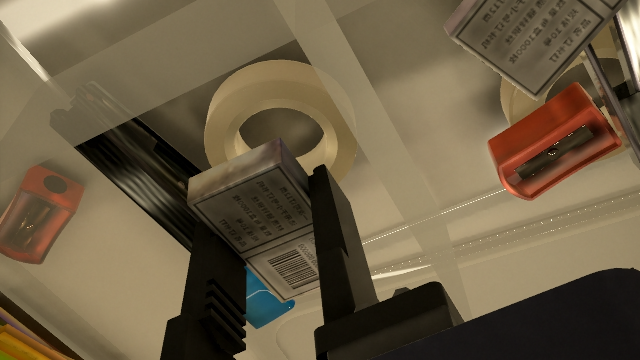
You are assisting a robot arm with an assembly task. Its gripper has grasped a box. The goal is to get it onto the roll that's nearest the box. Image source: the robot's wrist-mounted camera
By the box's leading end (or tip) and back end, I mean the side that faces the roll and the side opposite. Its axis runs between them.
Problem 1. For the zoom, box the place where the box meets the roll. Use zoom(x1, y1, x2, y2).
zoom(70, 0, 420, 350)
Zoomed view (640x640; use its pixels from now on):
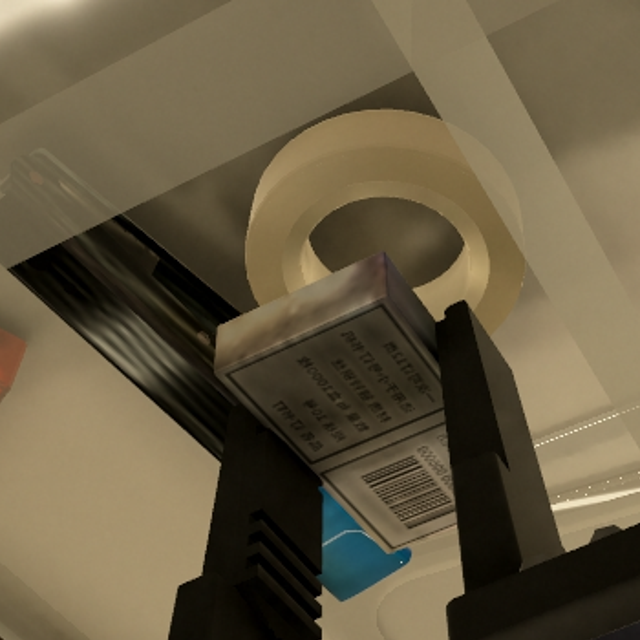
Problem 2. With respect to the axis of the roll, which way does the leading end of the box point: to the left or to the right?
left
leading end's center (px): (384, 391)
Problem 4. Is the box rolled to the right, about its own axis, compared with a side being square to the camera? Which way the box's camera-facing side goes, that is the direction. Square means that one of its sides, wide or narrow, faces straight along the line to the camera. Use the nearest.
no
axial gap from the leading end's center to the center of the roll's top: 19.0 mm
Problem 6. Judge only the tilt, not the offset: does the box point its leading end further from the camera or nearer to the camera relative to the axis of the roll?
nearer
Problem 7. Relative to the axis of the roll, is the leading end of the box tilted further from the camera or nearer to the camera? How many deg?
3° nearer
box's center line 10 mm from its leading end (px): (387, 438)
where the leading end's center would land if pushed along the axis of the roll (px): (386, 317)
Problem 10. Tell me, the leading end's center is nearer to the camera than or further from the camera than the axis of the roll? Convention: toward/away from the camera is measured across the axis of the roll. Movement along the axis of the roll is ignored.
further
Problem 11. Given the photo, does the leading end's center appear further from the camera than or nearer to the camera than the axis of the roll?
further
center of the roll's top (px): (385, 269)
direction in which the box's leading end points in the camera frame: [-0.09, -0.68, 0.73]
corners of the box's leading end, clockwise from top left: (216, 325), (383, 248), (531, 449), (384, 508)
